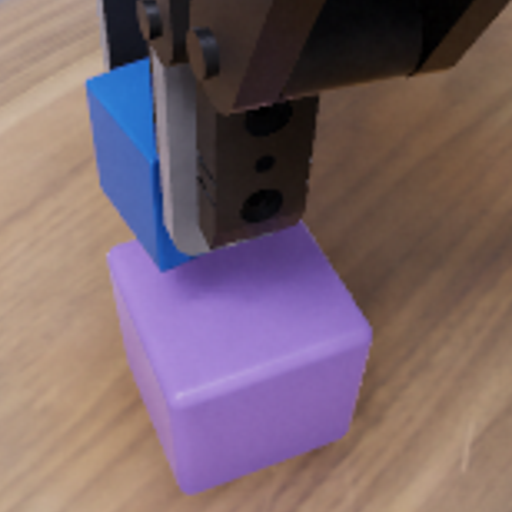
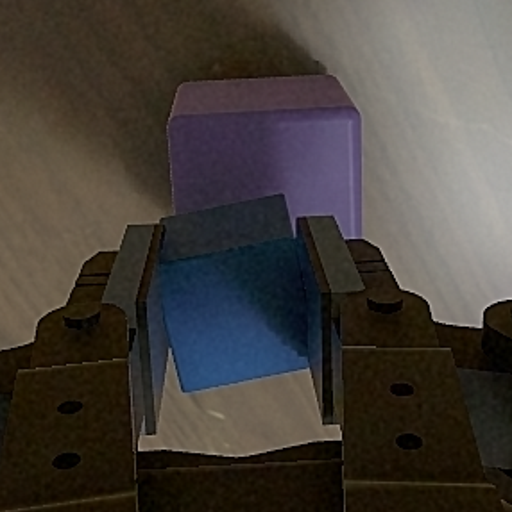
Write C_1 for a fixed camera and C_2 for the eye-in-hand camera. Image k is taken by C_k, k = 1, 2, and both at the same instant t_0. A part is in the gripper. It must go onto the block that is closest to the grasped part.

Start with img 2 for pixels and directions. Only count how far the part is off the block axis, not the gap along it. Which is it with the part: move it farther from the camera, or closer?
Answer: Move it closer to the camera, 5.2 mm.

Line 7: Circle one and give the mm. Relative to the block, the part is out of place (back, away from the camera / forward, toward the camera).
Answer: Back, away from the camera, 5.2 mm

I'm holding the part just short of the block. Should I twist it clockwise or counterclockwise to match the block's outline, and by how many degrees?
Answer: Clockwise, 8.7 degrees.

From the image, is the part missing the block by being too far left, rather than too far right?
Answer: Yes
